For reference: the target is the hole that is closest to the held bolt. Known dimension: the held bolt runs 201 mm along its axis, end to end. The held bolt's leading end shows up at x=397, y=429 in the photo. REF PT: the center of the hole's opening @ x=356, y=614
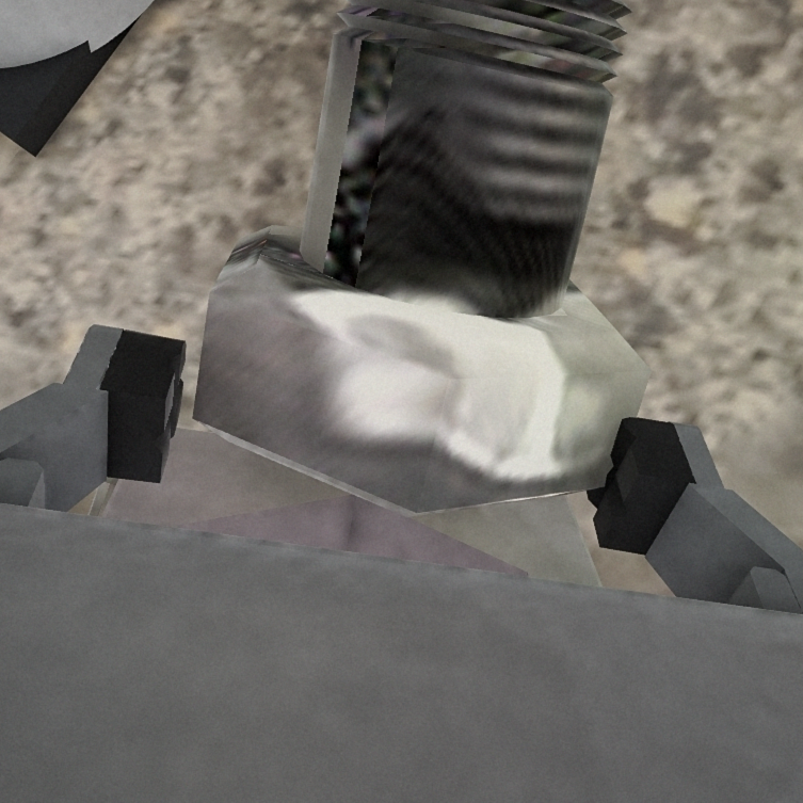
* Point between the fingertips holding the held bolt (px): x=398, y=402
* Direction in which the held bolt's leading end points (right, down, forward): [-0.19, 0.91, 0.36]
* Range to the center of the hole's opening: 17.2 cm
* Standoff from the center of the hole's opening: 30 mm
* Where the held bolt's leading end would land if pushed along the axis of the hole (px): x=370, y=557
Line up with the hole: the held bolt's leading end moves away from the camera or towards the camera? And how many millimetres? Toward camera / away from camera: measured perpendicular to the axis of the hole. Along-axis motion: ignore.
Towards, 19 mm
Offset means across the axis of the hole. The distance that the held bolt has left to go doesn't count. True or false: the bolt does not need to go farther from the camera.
True
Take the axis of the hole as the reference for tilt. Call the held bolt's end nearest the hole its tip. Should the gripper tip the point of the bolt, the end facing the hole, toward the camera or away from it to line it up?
Away from it
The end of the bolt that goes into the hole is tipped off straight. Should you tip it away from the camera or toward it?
away
